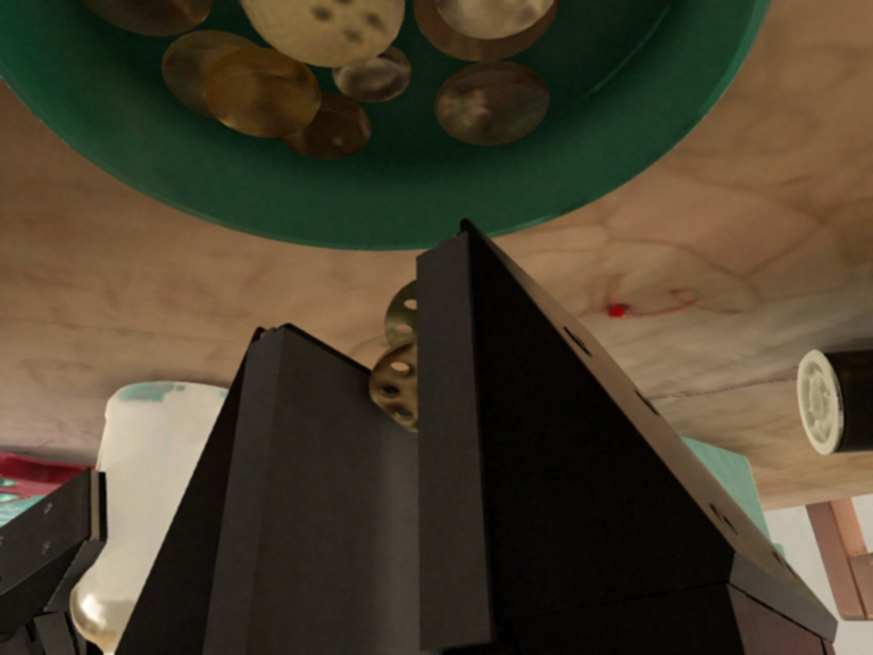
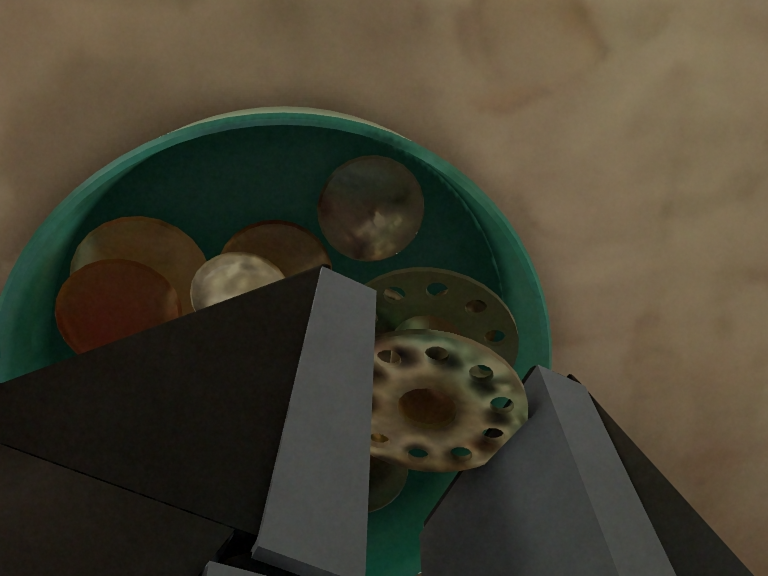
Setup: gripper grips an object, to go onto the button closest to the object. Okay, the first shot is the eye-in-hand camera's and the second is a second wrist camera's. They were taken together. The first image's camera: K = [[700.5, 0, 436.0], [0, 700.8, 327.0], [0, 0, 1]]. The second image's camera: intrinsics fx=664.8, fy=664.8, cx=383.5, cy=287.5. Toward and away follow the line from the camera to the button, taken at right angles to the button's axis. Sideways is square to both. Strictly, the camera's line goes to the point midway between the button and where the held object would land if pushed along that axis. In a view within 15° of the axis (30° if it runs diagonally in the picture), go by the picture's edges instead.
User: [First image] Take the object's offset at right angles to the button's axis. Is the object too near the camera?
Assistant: Yes
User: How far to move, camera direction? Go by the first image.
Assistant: 2.4 mm away from the camera.
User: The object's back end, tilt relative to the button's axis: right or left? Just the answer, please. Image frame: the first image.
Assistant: Left
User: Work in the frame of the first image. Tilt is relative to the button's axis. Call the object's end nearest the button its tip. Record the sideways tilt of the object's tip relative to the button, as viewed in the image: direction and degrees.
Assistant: Right, 6°
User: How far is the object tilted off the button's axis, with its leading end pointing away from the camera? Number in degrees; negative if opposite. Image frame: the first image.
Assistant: 22
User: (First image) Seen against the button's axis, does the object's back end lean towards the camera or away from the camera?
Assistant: Towards
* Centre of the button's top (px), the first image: (492, 111)
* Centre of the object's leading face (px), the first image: (462, 328)
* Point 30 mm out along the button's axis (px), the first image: (504, 285)
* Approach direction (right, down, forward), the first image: [-0.03, -0.92, 0.39]
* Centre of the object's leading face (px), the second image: (428, 338)
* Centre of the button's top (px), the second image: (372, 211)
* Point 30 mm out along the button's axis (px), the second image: (408, 267)
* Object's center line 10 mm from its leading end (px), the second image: (423, 402)
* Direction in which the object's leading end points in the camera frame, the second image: [0.11, -0.60, 0.79]
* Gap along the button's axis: 37.1 mm
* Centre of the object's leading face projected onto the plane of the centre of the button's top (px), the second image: (379, 248)
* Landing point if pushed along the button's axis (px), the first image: (452, 104)
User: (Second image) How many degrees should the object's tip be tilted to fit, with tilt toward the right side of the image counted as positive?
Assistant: -22°
